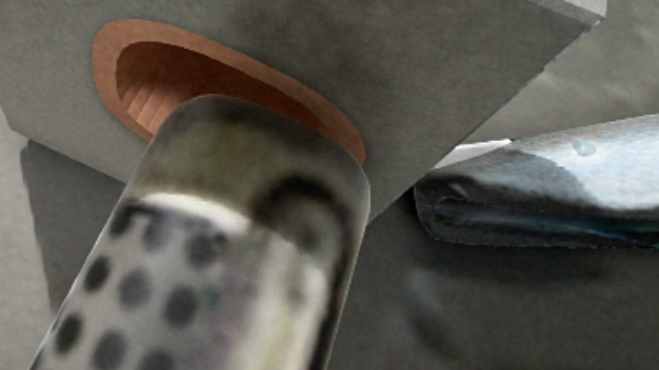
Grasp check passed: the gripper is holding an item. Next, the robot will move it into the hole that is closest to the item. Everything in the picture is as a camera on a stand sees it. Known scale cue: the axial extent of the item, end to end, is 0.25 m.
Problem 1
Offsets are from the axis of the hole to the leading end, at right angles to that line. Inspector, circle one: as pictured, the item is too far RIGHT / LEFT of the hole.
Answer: Right
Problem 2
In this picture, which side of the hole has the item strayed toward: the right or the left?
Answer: It has strayed toward the right.
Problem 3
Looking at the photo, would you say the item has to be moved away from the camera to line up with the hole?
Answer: Yes
